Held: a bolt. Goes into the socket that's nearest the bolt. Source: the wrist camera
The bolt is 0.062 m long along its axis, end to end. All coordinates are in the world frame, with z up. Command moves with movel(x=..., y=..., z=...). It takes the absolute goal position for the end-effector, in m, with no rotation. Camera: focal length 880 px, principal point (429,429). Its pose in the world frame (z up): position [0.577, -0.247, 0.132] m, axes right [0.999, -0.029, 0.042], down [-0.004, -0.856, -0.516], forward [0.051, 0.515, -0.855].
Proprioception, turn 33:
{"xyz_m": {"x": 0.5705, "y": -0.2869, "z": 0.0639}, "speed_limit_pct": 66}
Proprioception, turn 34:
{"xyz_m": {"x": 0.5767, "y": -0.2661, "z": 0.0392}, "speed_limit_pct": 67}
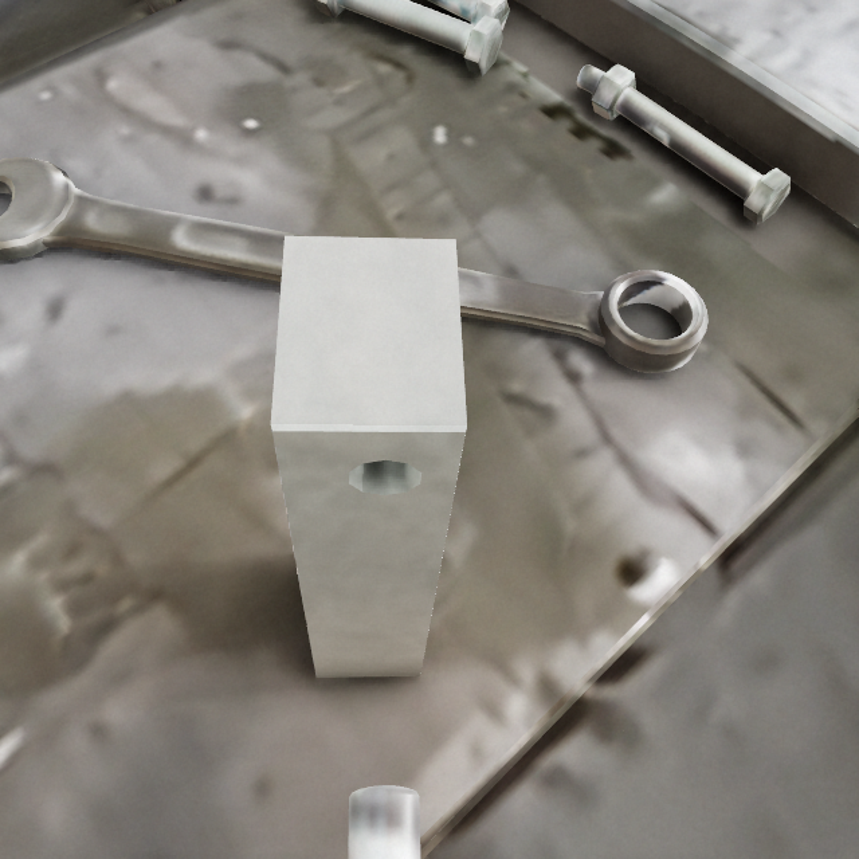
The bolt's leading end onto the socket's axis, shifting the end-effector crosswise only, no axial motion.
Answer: movel(x=0.5769, y=-0.2661, z=0.0458)
